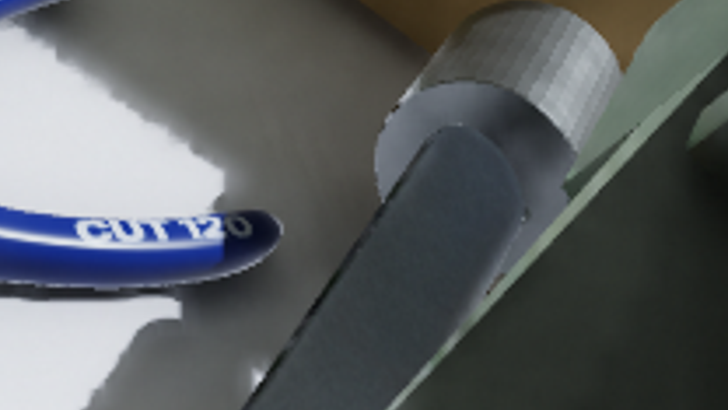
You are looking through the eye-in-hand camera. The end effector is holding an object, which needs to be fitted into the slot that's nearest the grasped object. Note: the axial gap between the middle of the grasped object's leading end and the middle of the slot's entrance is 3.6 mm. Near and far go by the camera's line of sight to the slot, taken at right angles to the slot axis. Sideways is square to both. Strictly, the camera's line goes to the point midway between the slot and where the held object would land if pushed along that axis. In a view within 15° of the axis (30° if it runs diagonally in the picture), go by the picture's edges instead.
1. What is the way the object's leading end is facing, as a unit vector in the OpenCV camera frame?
[0.40, -0.45, 0.80]

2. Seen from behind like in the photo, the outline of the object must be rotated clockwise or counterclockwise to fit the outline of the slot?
counterclockwise

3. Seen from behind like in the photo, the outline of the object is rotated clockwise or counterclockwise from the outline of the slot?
clockwise

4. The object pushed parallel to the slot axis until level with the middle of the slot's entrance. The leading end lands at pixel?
(497, 143)

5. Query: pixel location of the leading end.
(492, 152)

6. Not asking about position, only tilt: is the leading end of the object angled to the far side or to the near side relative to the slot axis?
Near side

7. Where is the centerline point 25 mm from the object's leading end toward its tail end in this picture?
(444, 231)

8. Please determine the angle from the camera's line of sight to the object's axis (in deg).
37°

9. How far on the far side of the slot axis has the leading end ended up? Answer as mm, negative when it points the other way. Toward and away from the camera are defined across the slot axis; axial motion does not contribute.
-8.6

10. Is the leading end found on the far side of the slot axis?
No

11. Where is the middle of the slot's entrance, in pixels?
(476, 179)

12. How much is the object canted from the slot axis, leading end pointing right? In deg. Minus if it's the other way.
1

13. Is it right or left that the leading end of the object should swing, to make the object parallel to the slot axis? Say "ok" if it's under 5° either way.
ok
